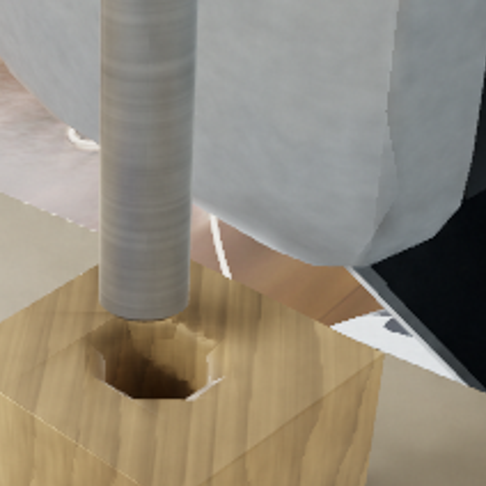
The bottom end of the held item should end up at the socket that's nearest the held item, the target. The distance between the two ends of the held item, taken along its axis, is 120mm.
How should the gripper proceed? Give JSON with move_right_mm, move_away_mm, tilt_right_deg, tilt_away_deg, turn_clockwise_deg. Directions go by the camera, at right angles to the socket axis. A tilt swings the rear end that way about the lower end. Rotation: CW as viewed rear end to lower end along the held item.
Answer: {"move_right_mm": 1.4, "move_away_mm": -1.4, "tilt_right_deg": 0, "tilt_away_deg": -10, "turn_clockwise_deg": 0}

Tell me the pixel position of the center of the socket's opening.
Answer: (156, 353)

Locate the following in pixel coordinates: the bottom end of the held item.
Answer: (143, 305)

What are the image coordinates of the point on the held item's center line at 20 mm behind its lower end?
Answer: (147, 113)

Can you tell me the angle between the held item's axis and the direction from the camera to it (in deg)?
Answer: 63.0

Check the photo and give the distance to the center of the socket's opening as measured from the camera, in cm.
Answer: 14.6 cm

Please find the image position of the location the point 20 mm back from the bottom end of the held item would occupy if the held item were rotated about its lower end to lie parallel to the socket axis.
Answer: (147, 129)

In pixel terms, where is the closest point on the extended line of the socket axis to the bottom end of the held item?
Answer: (157, 314)

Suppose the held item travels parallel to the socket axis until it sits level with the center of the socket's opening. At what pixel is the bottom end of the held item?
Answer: (142, 344)
